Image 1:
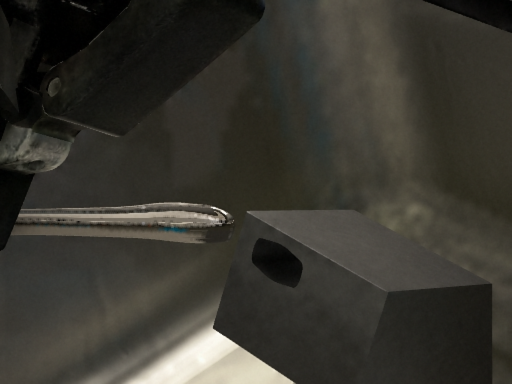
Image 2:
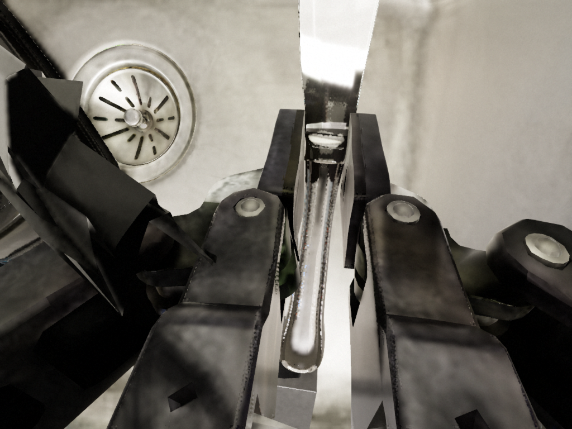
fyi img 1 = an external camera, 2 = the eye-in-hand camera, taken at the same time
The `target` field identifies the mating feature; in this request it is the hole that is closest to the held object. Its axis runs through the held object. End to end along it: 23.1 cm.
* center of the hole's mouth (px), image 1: [276, 262]
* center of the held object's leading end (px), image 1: [226, 222]
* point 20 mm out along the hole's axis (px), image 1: [236, 264]
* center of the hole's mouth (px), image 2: [280, 366]
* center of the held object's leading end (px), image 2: [299, 366]
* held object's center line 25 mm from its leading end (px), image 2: [303, 334]
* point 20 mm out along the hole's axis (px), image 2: [282, 343]
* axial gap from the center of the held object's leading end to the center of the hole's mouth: 20.3 mm
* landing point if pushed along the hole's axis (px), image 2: [295, 389]
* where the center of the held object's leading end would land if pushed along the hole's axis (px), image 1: [266, 222]
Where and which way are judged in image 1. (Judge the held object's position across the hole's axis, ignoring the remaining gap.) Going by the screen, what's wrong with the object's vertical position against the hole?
It's high
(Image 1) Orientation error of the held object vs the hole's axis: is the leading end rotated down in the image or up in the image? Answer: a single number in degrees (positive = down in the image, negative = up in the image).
1
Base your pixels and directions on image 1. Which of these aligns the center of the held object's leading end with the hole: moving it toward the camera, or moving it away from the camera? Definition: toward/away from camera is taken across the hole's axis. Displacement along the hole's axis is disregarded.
toward
